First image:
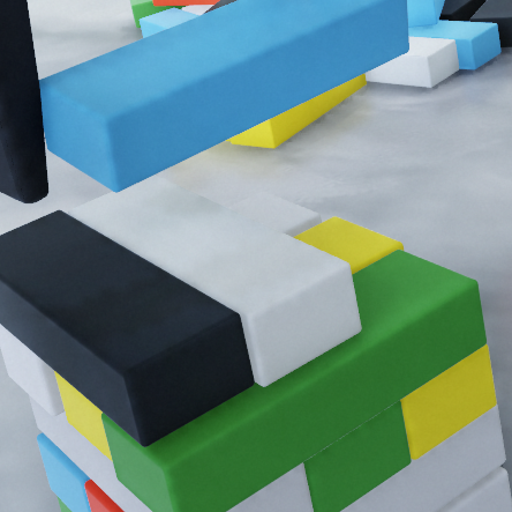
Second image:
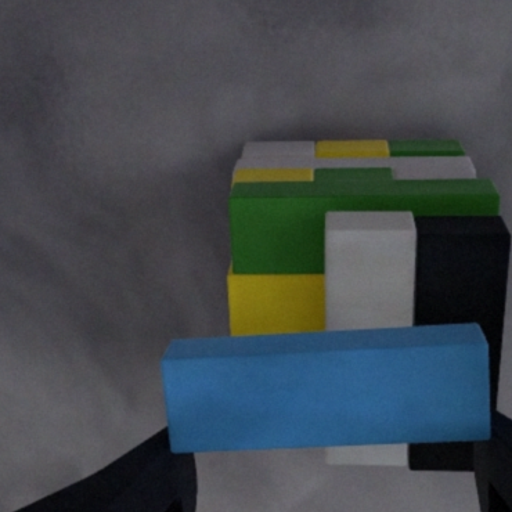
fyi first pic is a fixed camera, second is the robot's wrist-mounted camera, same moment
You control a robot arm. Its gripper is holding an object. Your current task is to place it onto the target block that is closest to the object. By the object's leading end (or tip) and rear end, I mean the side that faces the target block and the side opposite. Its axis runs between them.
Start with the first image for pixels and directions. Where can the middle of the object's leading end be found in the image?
(238, 99)
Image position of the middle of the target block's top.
(319, 253)
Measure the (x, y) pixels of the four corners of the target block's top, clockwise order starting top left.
(234, 265), (334, 213), (406, 241), (302, 299)
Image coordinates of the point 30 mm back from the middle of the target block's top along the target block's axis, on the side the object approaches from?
(283, 64)
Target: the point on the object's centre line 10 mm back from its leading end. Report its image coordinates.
(230, 32)
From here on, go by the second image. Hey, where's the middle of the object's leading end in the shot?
(325, 376)
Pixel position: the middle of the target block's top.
(277, 312)
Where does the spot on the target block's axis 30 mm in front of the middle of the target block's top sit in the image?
(266, 392)
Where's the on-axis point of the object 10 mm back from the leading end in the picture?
(324, 400)
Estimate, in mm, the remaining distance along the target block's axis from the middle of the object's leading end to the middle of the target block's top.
28.7 mm
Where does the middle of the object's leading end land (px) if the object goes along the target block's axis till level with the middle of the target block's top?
(327, 301)
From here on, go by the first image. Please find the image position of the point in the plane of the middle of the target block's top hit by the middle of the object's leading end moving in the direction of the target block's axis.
(276, 286)
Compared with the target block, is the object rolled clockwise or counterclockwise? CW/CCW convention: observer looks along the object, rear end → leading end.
Counterclockwise
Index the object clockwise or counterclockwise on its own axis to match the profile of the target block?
Clockwise
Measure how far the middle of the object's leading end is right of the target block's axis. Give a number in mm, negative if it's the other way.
-7.0
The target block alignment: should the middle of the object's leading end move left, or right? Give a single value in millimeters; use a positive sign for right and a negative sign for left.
+7.0
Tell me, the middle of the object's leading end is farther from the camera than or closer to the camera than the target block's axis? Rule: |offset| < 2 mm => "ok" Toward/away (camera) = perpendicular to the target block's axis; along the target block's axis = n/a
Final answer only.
Closer
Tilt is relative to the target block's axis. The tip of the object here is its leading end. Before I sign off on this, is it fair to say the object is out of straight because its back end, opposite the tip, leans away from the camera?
No
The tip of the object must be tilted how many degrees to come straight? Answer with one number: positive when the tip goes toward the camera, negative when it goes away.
+8°
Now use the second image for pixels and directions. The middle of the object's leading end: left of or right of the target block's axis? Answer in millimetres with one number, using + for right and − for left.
+9.6
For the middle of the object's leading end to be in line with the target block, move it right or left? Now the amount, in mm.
9.6 mm left
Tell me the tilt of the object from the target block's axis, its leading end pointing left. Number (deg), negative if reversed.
-1
